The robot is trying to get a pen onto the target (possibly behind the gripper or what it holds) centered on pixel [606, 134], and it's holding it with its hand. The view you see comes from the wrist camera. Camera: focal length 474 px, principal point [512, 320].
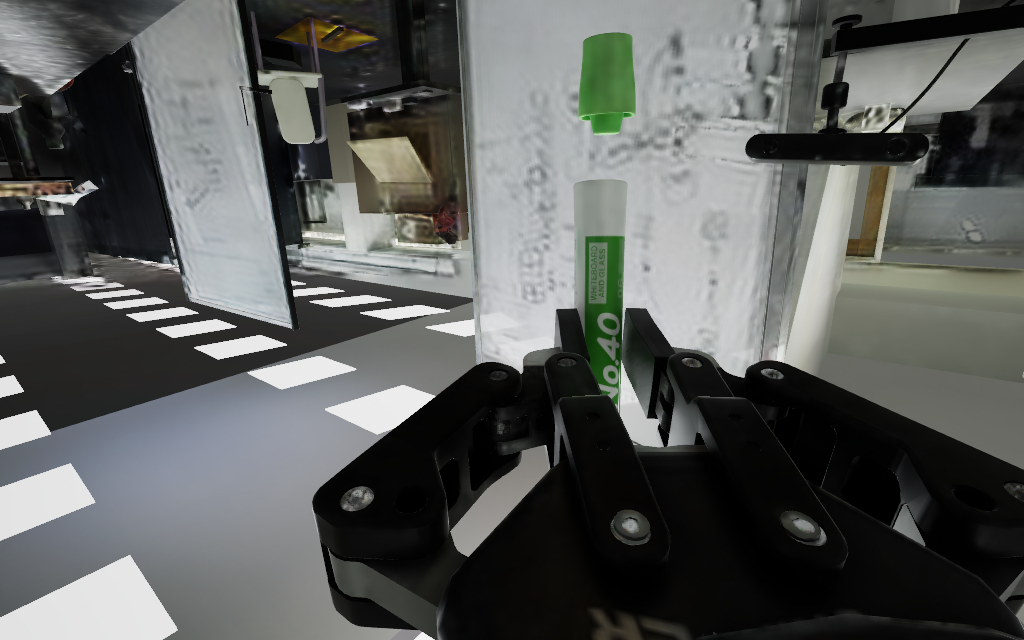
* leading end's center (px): [600, 183]
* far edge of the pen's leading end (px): [600, 187]
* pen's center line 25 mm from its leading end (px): [599, 256]
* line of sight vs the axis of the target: 85 degrees
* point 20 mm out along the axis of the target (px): [605, 195]
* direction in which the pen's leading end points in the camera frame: [-0.01, -0.99, -0.13]
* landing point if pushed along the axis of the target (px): [600, 134]
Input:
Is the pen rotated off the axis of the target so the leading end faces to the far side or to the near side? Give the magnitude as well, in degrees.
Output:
9 degrees to the far side
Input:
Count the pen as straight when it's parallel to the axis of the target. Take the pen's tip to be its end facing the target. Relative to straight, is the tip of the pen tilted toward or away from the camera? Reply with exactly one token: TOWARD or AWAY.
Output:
AWAY
